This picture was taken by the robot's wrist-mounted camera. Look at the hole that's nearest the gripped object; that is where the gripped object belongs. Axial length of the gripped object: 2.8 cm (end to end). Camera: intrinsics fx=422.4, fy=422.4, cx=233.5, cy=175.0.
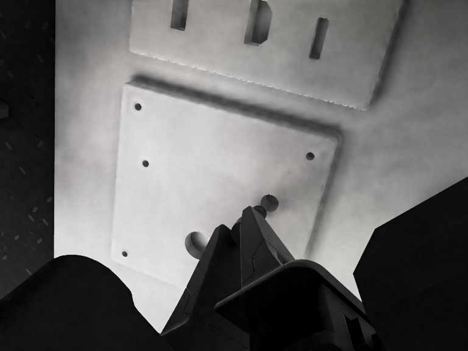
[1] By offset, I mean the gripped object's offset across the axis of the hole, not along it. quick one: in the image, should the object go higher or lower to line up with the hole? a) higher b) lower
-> a

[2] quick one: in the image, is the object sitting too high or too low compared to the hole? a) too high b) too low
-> b

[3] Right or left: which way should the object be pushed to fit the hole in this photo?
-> It should be pushed to the right.
